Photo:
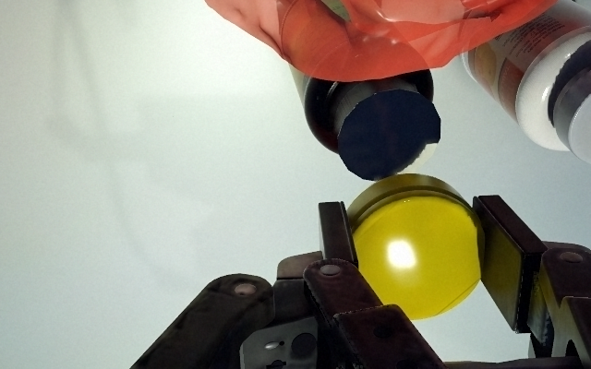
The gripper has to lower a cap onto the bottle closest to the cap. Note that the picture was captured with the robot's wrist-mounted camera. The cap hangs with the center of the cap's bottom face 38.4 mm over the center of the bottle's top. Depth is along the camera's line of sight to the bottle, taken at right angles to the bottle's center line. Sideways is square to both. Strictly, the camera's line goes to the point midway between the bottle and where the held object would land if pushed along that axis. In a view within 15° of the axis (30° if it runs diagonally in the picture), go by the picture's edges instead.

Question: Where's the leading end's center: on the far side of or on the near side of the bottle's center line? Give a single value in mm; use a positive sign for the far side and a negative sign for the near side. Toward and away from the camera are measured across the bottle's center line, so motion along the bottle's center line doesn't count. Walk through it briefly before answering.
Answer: Leading end at (405, 236), bottle at (389, 137)
Gap along the axis ≈ 38.4 mm
Pushed straight on, it lands at (372, 166)
Its miss has a component of 17.9 px to the far side
Scale that way ≈ 2.39 px/mm
Offset = 17.9 / 2.39 = 7.5 mm
Final answer: 7.5
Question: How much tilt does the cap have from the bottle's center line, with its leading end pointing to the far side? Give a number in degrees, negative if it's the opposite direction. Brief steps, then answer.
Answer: If it were straight, the cap would be seen about 43° from end-on
It's seen about 30° from end-on
Its rear end leans 43 - 30 = 13° to the near side, so its leading end points to the far side
Final answer: 13
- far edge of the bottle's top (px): (408, 175)
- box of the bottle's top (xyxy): [337, 89, 441, 182]
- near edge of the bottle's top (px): (369, 96)
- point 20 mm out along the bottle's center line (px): (407, 169)
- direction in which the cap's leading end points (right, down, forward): [-0.03, -0.38, 0.92]
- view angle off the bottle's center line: 34°
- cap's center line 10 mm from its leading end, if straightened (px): (416, 258)
